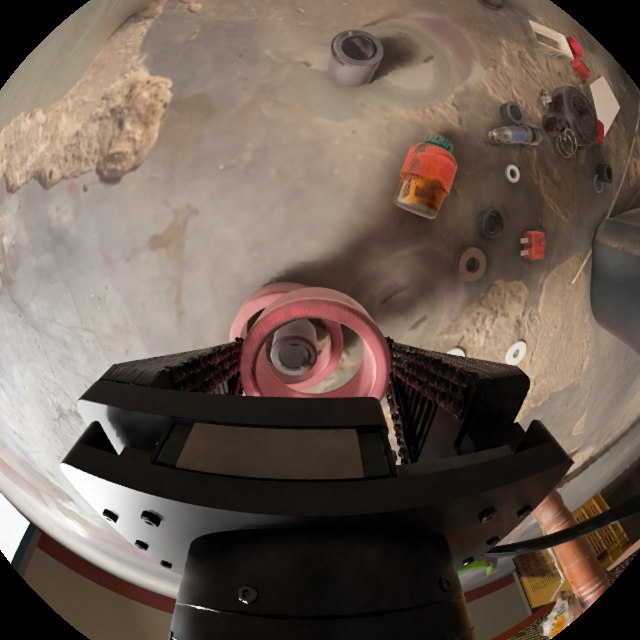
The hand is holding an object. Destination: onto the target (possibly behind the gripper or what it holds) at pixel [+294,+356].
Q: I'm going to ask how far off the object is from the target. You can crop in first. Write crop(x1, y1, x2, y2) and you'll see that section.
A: crop(210, 250, 420, 460)
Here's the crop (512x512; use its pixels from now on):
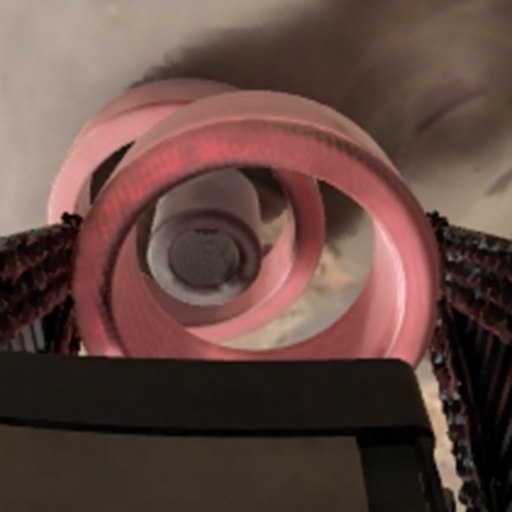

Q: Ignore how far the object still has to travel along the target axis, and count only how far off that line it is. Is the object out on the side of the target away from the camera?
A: No

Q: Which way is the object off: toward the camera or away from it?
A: Toward the camera, 10 mm.

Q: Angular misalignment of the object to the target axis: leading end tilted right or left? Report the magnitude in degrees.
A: right, 1 degree

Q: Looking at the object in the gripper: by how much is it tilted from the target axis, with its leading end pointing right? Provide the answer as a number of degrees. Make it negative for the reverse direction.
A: 1

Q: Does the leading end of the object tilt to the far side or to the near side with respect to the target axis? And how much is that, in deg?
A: far side, 7 degrees

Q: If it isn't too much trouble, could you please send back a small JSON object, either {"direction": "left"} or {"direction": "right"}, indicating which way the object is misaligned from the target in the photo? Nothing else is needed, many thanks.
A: {"direction": "right"}

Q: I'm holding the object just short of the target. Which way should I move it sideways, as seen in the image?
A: Left.
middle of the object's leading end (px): [255, 245]
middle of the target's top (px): [204, 259]
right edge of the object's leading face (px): [409, 247]
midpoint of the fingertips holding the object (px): [255, 251]
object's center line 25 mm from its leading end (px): [256, 298]
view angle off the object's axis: 23 degrees
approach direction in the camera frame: [-0.05, -0.40, 0.91]
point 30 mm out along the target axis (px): [199, 336]
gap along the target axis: 10 mm
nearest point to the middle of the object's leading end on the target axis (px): [203, 281]
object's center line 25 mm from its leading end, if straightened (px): [259, 312]
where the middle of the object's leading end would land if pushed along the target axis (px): [254, 225]
